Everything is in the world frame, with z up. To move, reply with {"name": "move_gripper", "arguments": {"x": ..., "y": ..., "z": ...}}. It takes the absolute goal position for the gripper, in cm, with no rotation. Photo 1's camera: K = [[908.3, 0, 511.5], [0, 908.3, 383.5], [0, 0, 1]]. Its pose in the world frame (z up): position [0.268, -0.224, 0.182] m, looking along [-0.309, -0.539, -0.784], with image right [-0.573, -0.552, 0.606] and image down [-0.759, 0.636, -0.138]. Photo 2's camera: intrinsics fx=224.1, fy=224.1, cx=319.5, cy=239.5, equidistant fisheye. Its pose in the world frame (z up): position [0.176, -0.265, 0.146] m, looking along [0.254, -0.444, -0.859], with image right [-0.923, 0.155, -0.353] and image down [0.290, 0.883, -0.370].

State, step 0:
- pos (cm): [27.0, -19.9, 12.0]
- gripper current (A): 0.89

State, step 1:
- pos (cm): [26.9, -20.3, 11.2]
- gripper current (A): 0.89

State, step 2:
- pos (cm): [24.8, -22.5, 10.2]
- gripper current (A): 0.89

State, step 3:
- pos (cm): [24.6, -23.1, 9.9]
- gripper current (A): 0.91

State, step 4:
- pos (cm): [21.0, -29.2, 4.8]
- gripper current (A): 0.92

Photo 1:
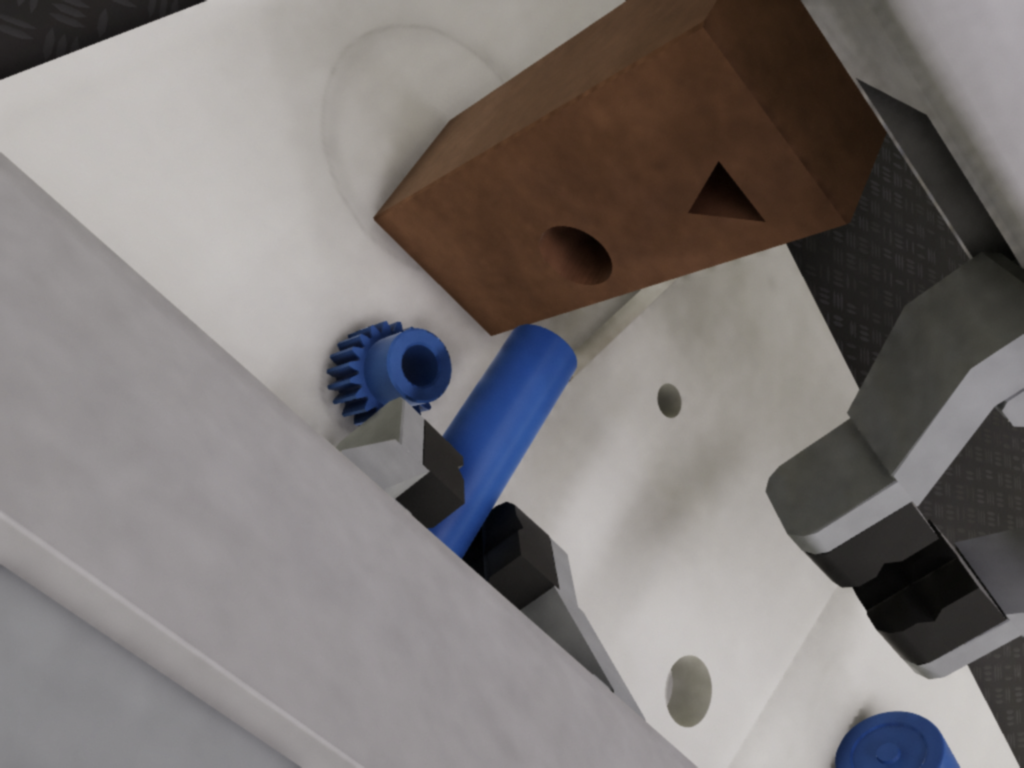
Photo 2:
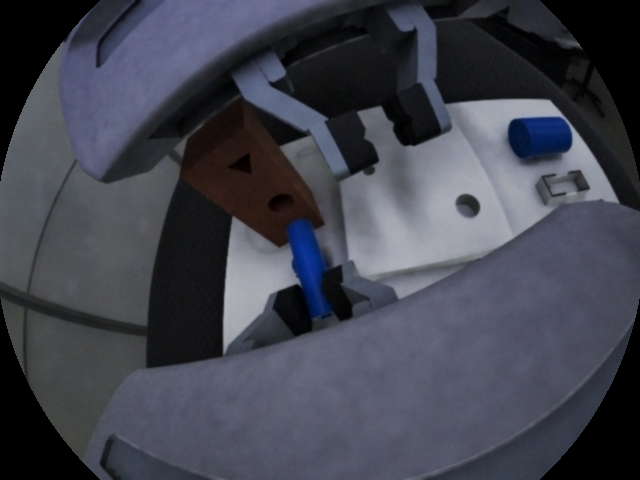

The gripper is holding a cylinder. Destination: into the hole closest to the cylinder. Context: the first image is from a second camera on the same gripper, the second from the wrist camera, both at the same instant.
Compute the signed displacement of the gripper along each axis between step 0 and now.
[-6.0, -9.3, -7.2]
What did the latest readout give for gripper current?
0.92 A
